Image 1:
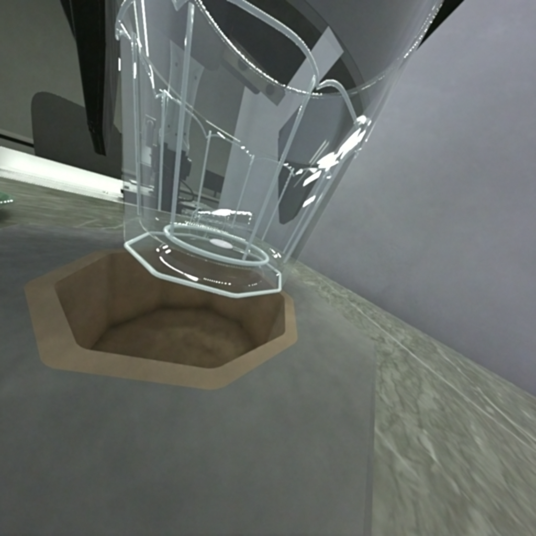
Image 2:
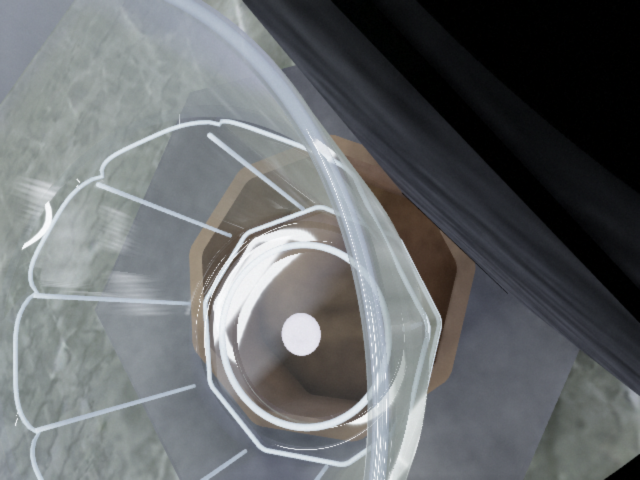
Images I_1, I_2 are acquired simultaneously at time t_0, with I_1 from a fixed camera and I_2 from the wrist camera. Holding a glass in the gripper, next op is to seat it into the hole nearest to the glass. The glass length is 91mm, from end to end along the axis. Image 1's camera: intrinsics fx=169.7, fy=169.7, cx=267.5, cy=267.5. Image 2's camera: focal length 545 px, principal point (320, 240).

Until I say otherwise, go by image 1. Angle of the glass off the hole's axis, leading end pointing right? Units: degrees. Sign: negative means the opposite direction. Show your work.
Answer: Leading end at (216, 260)
50 mm back along its center line: (251, 136)
If it were straight, that would be at (247, 133)
The difference has a component of 5.4 px right
At about 2.92 px/mm, that's 5.4 / 2.92 = 1.8 mm
Its rear end leans asin(1.8 / 50) = 2° that way, so its leading end points left
Answer: -2

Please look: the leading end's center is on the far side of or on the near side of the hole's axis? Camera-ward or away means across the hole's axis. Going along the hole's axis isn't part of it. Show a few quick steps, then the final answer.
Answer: Image 1: leading end at (216, 260), hole at (201, 284)
Image 2: leading end at (313, 332), hole at (317, 282)
Let g be the gap along the axis, d the offset away from image 1's camera, and s the offset to the right in image 1
s ≈ 4.0 mm
In image 1 it looks 11.5 mm out along the axis: 0.88 g + 0.48 d - 0.02 s = 11.5
In image 2 it looks 12.3 mm across the axis (down is positive): 0.8 d + 0.6 s = 12.3
Solving: g = 6.4 mm, d = 12.4 mm
Answer: far side

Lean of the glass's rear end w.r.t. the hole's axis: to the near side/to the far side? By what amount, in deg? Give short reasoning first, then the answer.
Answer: Leading end at (216, 260)
50 mm back along its center line: (251, 136)
If it were straight, that would be at (247, 133)
The difference has a component of 1.1 px to the far side
At about 0.95 px/mm, that's 1.1 / 0.95 = 1.2 mm
Its rear end leans asin(1.2 / 50) = 1° that way, so its leading end points to the near side
Answer: far side, 1°
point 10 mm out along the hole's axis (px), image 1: (206, 260)
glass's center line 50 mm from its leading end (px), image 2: (201, 346)
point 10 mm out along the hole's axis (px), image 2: (303, 279)
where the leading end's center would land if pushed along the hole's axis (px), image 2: (321, 332)
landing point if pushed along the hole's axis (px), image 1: (213, 273)

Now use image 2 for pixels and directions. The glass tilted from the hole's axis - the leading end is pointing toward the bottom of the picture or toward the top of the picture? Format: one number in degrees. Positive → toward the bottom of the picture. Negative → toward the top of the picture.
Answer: -2

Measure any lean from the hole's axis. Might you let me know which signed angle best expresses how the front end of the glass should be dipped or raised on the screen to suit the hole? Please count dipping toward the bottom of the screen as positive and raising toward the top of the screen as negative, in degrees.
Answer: +2°
